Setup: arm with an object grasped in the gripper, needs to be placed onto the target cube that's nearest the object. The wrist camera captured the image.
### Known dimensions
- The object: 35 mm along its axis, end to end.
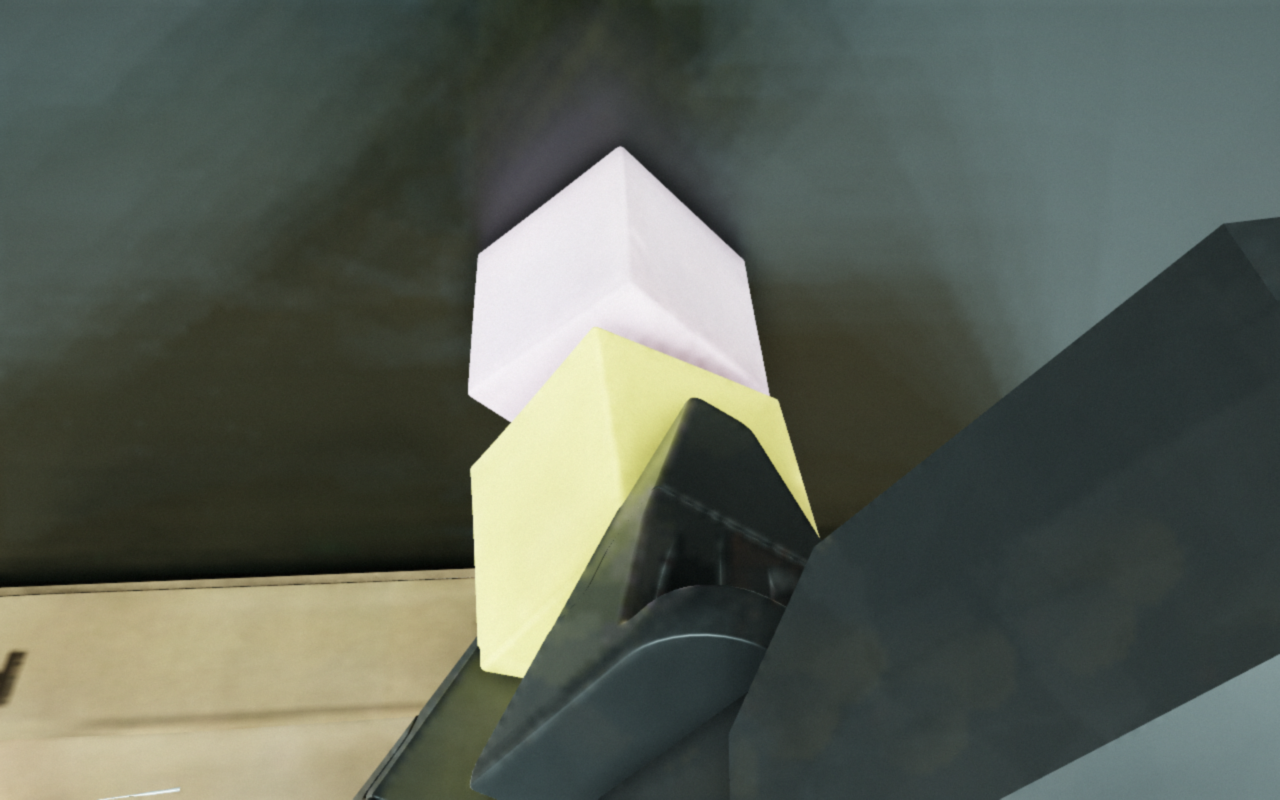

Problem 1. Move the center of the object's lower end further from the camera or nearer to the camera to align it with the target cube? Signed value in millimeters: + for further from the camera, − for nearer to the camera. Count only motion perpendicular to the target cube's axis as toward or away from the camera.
2.0
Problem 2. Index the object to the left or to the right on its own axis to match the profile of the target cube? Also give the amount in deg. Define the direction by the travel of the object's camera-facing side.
13.3 deg right
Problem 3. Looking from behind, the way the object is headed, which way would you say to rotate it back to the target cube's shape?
Clockwise.
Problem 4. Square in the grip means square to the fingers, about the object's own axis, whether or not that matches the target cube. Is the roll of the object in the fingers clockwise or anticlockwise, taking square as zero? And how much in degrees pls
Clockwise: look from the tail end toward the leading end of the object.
0.3 deg clockwise
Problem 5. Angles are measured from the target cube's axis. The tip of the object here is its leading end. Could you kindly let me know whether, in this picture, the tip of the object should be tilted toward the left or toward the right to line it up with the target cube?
The tip should be tilted toward the right.
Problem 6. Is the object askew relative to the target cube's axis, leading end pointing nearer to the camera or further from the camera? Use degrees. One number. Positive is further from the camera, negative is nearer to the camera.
-0.4
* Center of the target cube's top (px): (620, 398)
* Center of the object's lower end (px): (622, 431)
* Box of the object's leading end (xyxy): [467, 319, 780, 521]
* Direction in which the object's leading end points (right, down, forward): [-0.14, -0.74, 0.66]
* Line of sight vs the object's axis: 50.2 deg
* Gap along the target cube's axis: 8.8 mm
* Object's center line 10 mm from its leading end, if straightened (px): (625, 483)
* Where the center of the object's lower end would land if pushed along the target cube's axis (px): (620, 389)
